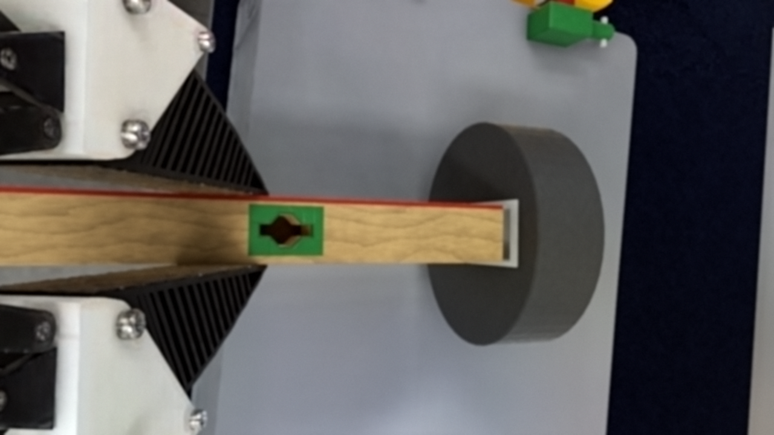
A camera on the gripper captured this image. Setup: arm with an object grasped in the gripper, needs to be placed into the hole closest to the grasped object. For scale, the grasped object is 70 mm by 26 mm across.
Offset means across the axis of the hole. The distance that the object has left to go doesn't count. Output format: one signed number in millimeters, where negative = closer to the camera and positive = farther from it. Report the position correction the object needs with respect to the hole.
9
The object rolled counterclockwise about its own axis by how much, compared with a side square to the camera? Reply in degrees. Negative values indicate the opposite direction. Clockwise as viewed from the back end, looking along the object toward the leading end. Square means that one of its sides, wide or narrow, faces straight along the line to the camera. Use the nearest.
-0.2
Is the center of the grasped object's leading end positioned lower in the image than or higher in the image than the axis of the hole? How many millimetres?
0 mm
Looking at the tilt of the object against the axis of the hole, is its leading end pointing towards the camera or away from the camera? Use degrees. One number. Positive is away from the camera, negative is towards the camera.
1.2
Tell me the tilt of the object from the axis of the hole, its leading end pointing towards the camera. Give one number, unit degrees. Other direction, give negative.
-1.2
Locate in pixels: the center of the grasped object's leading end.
(463, 232)
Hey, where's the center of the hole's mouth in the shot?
(472, 233)
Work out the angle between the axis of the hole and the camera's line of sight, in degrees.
59.9 degrees
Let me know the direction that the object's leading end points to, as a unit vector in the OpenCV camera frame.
[0.92, 0.02, 0.40]
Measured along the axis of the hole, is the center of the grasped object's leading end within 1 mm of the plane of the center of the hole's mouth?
no
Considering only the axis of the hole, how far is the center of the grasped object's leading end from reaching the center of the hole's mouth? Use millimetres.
10 mm
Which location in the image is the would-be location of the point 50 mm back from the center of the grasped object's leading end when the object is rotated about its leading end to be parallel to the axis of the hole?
(371, 231)
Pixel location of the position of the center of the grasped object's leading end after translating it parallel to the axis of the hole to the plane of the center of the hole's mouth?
(481, 233)
